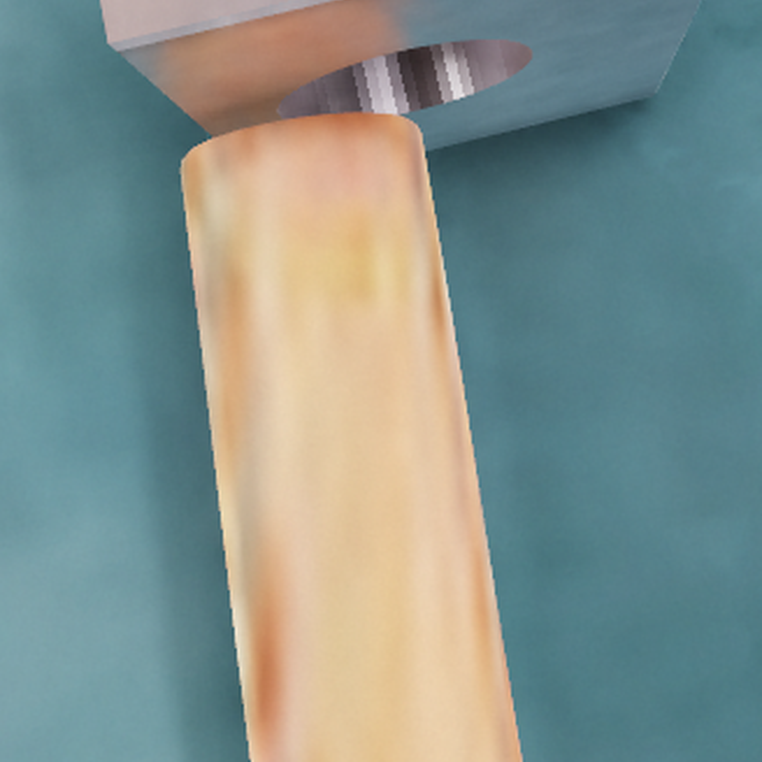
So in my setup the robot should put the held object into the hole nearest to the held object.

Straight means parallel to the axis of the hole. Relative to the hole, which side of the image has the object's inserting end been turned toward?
Right

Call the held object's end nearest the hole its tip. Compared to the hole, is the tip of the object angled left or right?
Right.

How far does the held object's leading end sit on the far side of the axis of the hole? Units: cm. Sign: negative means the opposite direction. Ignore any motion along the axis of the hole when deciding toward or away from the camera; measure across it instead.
0.45

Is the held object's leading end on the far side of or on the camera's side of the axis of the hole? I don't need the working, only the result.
far side

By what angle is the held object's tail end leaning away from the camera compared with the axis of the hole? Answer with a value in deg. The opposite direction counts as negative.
1

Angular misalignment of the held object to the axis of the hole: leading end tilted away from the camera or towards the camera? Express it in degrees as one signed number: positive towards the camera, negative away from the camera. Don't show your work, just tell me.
1

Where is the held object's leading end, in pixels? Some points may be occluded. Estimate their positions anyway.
(300, 138)

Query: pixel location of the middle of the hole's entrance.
(406, 84)

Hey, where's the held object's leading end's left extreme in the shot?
(180, 158)

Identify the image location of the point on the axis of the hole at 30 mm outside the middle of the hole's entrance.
(471, 363)

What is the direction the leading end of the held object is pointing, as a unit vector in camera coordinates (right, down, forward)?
[-0.17, -0.96, 0.23]

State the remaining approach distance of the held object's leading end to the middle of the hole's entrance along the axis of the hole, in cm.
0.22 cm

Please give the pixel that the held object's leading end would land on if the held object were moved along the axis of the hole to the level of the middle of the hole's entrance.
(296, 119)

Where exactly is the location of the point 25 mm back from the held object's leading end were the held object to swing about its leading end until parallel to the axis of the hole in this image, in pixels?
(349, 367)
